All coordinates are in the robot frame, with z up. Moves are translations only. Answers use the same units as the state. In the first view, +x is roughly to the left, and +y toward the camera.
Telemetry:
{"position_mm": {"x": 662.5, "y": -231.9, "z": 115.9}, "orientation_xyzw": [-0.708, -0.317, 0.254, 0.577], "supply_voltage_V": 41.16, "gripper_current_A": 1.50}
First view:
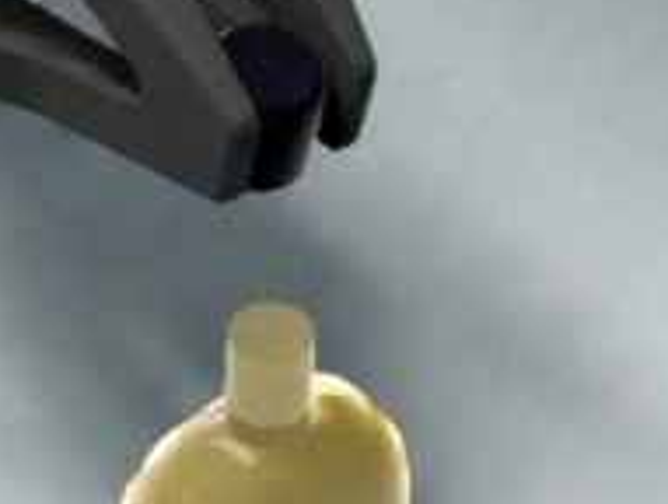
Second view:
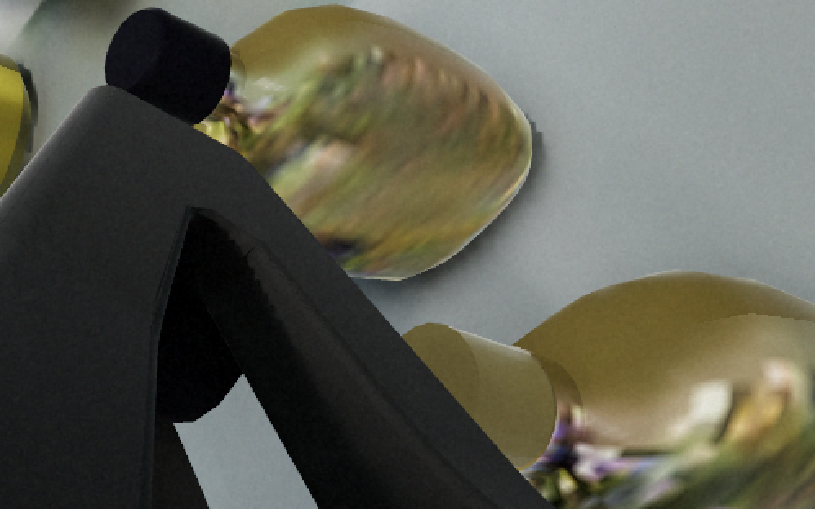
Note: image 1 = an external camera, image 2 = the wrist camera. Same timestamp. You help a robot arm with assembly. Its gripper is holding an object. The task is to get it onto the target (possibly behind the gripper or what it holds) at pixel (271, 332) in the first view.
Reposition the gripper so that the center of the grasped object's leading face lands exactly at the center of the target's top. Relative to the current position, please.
{"x": -4.0, "y": 0.2, "z": -30.2}
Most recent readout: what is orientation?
[-0.708, -0.317, 0.254, 0.577]
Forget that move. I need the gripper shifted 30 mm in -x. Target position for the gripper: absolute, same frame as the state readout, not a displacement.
{"x": 632.5, "y": -231.9, "z": 115.9}
